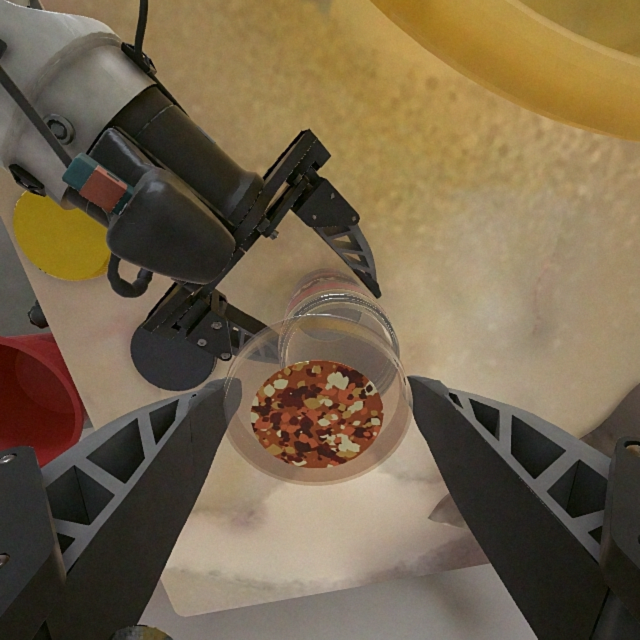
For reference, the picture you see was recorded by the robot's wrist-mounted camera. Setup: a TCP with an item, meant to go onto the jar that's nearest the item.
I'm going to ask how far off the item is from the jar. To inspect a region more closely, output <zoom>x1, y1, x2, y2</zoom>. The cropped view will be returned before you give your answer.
<zoom>160, 210, 450, 500</zoom>
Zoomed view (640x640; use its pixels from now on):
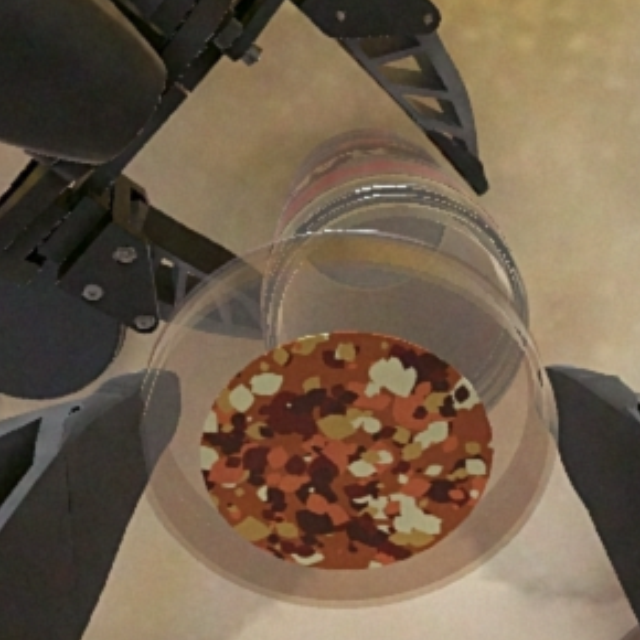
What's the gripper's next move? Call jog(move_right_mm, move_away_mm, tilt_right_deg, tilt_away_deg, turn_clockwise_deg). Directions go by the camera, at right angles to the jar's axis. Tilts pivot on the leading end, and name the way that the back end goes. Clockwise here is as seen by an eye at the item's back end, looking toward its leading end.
jog(11.9, 4.5, 1, -7, 0)
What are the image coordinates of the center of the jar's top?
(398, 336)
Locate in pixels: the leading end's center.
(345, 411)
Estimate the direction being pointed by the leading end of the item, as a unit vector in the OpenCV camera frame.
[-0.03, -0.38, 0.92]
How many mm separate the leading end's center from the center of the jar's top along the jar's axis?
38.1 mm
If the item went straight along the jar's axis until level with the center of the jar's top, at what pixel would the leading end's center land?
(341, 325)
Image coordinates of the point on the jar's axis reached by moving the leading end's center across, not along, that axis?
(420, 425)
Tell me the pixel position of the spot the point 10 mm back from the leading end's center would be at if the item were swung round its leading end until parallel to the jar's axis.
(347, 444)
